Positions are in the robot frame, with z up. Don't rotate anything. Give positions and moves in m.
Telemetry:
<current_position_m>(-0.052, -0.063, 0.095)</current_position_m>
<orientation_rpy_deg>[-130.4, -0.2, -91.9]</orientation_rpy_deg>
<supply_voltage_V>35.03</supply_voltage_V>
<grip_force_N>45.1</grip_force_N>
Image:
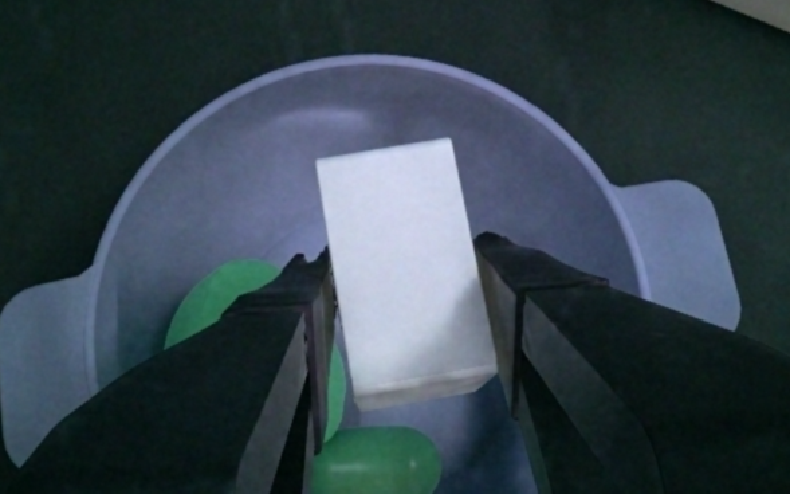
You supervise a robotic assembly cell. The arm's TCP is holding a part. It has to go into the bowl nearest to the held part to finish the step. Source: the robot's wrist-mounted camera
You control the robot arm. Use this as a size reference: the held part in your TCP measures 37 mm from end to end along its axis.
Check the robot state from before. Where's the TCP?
(-0.052, -0.063, 0.095)
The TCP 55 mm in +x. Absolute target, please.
(0.003, -0.063, 0.095)
